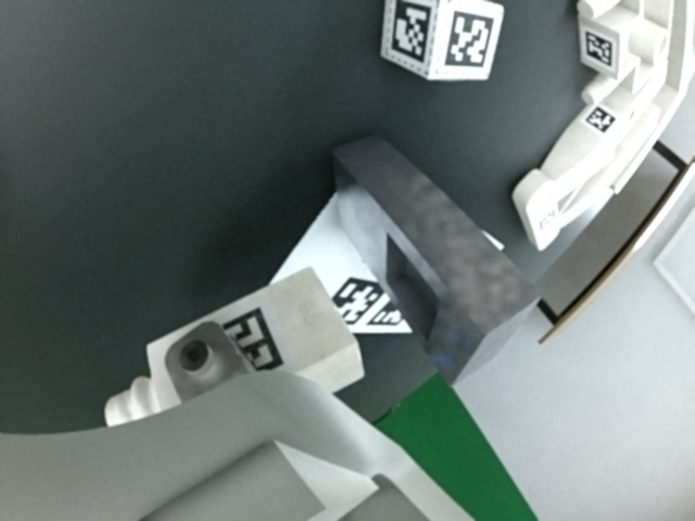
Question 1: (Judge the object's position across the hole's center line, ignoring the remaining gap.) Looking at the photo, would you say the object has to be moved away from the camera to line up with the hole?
Yes

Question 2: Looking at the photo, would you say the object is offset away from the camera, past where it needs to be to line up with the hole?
No

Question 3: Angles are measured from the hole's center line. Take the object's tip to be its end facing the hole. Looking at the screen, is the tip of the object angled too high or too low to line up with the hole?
Too high

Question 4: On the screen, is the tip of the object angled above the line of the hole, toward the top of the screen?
Yes
